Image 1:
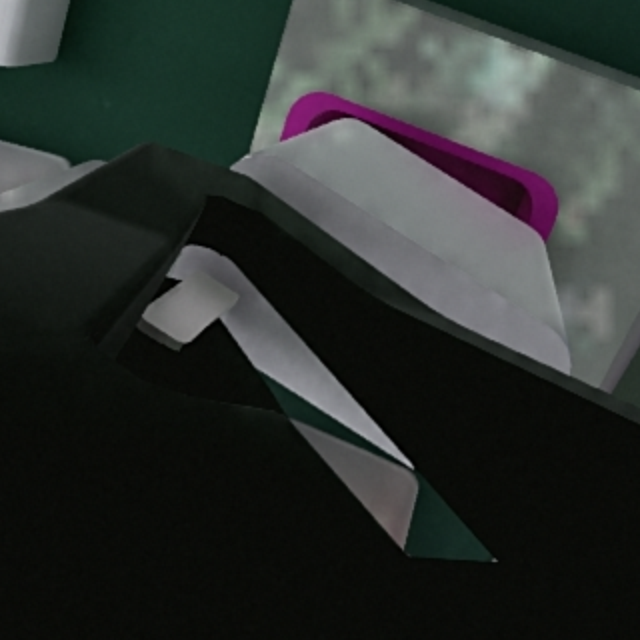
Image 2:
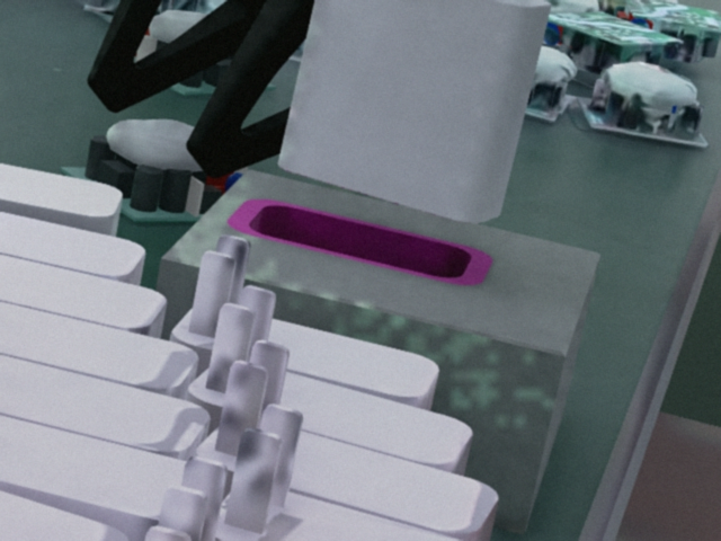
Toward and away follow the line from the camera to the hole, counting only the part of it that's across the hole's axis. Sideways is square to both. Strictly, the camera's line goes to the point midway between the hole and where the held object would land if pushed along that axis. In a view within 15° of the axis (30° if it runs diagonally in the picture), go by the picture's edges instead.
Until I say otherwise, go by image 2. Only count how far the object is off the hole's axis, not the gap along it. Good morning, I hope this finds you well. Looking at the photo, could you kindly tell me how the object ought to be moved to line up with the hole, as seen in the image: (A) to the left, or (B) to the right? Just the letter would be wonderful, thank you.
A
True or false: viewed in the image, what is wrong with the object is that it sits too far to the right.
True
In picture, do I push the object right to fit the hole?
No
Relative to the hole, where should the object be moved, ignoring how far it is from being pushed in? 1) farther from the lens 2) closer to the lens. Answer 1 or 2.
1
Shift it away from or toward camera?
Away
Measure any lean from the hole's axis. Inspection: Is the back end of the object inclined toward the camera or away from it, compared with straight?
The back end is inclined 5° away from the camera.
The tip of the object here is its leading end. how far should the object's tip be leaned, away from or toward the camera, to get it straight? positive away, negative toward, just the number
+5°
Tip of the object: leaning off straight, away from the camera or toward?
Toward
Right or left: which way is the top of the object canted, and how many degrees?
Right, 2 degrees
